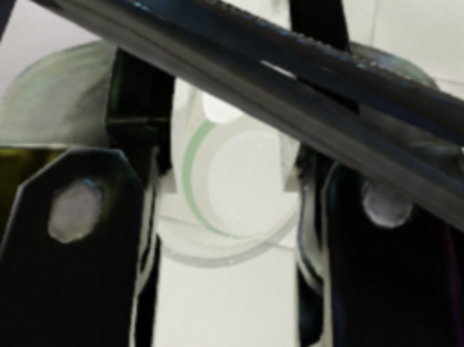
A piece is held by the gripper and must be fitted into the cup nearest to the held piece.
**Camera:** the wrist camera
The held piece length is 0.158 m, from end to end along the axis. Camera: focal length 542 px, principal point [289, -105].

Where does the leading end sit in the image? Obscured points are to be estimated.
[218, 121]
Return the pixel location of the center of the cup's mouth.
[218, 137]
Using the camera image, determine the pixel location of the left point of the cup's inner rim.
[119, 139]
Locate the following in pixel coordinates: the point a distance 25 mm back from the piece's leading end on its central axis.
[220, 104]
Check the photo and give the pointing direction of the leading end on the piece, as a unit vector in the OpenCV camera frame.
[-0.13, 0.56, 0.82]
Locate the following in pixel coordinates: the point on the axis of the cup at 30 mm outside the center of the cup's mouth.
[203, 120]
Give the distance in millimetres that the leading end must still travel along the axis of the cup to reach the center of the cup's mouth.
Unclear at this size: roughly 41 to 68 mm. A closer look would settle it.
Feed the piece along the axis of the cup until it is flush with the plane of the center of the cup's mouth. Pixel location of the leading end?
[241, 151]
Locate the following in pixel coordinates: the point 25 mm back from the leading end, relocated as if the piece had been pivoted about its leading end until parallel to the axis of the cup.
[203, 101]
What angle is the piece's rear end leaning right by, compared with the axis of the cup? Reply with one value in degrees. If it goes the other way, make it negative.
+12
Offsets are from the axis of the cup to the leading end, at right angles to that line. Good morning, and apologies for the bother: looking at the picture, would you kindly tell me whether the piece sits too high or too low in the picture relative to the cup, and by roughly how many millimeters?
Too low, by 6 mm
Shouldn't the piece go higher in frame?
Yes
